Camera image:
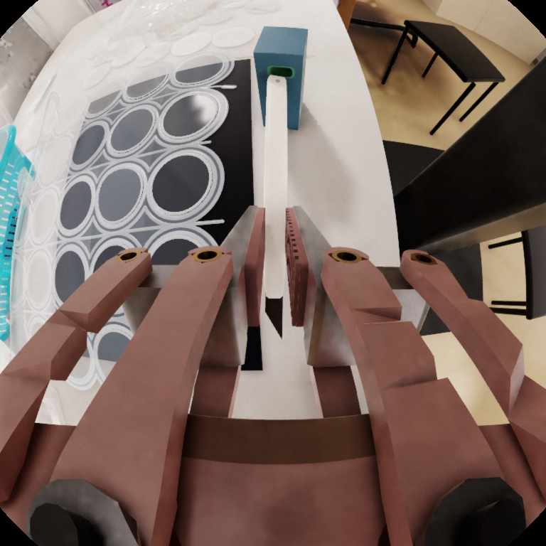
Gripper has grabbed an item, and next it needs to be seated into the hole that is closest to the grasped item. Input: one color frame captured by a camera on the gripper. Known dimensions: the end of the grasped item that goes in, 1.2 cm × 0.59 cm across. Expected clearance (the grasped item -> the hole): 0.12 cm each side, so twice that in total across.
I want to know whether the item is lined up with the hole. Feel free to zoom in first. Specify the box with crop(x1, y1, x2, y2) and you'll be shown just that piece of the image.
crop(210, 30, 310, 130)
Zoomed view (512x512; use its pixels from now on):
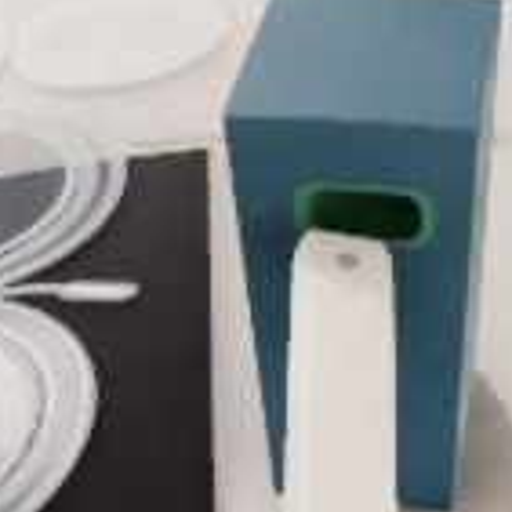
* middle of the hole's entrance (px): x=363, y=215
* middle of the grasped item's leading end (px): x=343, y=243
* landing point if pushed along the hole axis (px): x=347, y=227
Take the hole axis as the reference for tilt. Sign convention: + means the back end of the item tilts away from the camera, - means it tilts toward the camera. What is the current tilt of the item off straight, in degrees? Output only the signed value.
-2.7
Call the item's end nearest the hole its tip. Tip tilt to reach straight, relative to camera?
2.7° toward the camera.
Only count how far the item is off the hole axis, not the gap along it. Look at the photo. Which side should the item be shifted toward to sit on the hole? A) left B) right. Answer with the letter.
B
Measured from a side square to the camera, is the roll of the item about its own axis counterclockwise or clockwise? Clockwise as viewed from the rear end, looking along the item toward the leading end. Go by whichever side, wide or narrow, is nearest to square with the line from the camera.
clockwise
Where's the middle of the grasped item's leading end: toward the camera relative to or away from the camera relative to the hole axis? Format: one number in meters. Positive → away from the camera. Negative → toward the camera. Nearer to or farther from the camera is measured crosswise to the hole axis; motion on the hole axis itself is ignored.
0.0029
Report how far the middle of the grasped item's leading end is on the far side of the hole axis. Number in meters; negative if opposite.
0.0029
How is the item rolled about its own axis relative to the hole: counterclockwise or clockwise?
clockwise
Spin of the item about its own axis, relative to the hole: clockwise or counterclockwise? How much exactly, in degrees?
clockwise, 15.1 deg
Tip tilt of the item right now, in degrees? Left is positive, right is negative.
+8.0°
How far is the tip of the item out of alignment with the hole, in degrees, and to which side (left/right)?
8.0 degrees, left
